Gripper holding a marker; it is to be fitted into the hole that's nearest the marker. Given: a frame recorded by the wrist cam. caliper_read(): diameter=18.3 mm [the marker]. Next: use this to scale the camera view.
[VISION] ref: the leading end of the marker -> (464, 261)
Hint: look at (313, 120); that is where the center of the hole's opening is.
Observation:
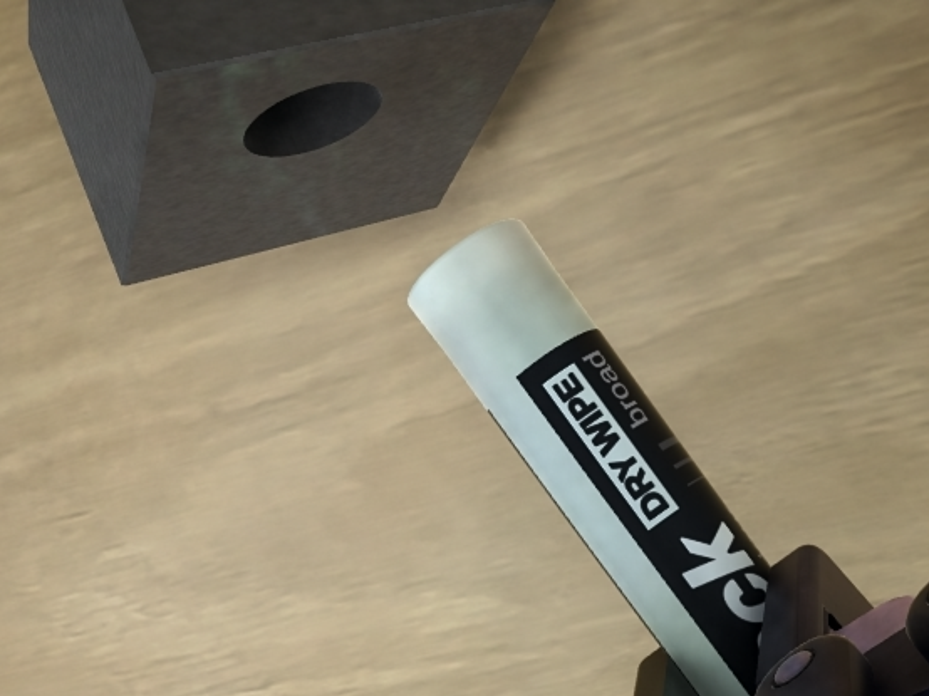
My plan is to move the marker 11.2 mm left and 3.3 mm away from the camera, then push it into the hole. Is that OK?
No. Tilt the marker's tail end 13° left, pivoting on its leading end. Then make that move, and push it straight in.
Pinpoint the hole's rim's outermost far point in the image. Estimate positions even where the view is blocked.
(326, 146)
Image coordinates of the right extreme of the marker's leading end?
(521, 222)
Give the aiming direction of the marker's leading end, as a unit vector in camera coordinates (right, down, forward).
[-0.59, -0.80, 0.10]
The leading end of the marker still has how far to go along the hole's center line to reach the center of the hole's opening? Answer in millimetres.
26.6 mm
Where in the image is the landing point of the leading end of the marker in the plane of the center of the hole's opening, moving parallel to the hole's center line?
(388, 80)
